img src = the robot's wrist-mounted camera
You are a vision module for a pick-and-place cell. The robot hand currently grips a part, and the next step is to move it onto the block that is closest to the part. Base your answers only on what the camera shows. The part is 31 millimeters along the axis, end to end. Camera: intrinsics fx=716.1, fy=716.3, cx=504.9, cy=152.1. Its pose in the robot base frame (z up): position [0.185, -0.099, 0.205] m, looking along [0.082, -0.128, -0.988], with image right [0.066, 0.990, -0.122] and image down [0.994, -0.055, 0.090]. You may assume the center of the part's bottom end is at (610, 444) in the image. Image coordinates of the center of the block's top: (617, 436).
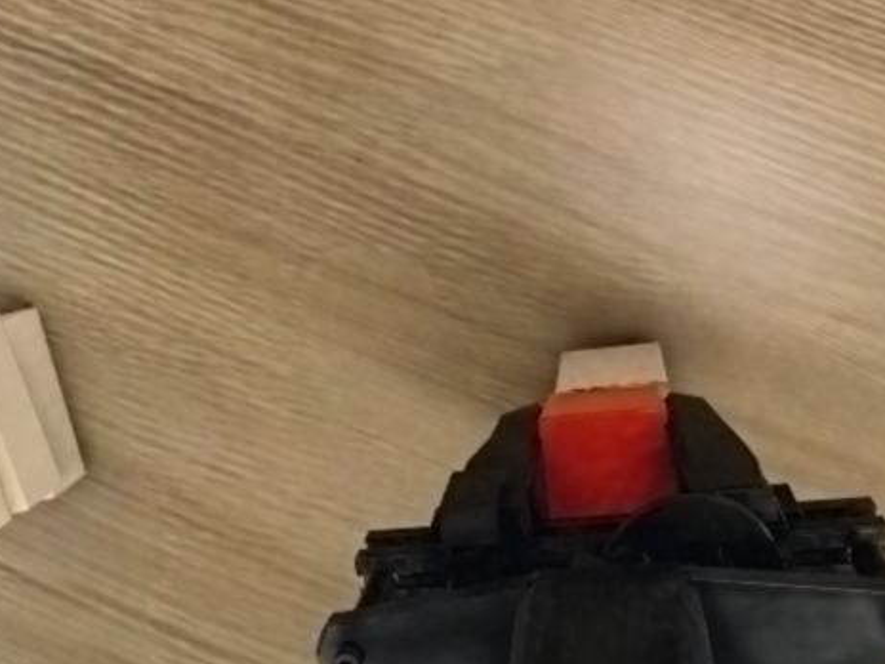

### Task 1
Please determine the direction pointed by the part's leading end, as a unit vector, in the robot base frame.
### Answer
[0.24, 0.02, -0.97]
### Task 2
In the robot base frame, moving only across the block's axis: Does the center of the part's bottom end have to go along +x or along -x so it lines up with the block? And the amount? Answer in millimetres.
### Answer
0.0 mm
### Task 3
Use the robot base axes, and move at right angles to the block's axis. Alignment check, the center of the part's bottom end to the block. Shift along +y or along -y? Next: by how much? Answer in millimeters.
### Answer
2.2 mm +y
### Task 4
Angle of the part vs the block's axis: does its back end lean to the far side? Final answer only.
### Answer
No
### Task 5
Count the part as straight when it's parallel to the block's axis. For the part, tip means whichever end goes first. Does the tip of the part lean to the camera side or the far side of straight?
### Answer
It leans to the far side, by 14°.
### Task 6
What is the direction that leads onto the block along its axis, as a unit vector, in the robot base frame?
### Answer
[0.00, 0.00, -1.00]
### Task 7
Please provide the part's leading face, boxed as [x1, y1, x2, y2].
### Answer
[548, 384, 674, 505]
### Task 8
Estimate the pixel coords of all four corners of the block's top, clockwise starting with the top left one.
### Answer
(554, 390), (667, 380), (681, 481), (569, 490)
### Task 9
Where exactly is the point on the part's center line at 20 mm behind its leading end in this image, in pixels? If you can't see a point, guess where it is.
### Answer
(609, 465)
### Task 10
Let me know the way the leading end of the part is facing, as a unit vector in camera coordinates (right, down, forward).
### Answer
[0.15, 0.15, 0.98]
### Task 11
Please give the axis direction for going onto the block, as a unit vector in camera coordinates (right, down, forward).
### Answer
[0.12, -0.09, 0.99]
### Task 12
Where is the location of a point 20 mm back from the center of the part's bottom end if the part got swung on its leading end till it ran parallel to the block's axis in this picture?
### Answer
(611, 486)
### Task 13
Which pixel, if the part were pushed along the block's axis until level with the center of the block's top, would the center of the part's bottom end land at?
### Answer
(609, 436)
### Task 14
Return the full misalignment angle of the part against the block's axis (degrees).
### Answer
14
